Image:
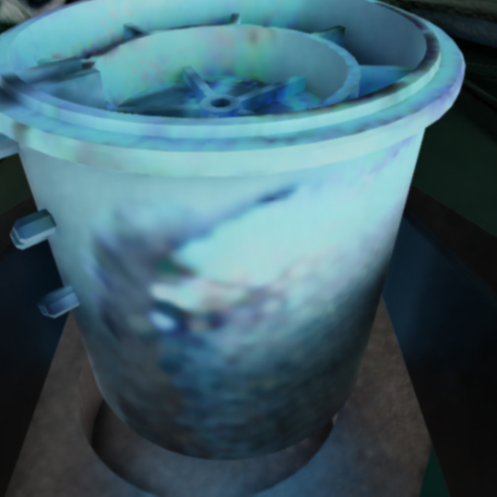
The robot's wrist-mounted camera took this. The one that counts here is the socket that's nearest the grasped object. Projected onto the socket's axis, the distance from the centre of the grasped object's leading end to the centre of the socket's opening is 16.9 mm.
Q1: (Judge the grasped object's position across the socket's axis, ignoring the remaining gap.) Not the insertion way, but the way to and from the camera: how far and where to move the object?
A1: 4.4 mm farther from the camera

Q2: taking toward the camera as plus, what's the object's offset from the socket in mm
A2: +4.4 mm

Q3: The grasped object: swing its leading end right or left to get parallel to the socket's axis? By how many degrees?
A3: 0 degrees

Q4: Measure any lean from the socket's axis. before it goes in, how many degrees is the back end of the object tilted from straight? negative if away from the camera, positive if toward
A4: +7°

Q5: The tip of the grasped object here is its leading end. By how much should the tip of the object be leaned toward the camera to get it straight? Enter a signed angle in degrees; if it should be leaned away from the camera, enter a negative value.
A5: 7°

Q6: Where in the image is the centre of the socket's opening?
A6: [210, 365]

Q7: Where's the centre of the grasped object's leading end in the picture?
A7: [227, 322]

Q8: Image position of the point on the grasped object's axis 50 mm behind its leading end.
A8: [219, 67]

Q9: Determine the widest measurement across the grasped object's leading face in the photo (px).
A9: 274 px

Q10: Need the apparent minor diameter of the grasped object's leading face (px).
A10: 227 px

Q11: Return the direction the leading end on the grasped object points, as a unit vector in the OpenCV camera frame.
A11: [0.02, 0.80, 0.60]

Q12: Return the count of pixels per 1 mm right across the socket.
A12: 4.6

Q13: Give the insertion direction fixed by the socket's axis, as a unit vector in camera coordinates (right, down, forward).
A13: [0.01, 0.87, 0.50]

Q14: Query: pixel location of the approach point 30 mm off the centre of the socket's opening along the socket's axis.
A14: [204, 254]

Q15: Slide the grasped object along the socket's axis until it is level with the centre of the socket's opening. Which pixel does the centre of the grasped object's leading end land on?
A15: [228, 381]

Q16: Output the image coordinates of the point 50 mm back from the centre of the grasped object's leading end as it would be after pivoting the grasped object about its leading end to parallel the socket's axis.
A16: [220, 53]

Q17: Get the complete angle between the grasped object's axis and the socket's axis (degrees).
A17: 7 degrees
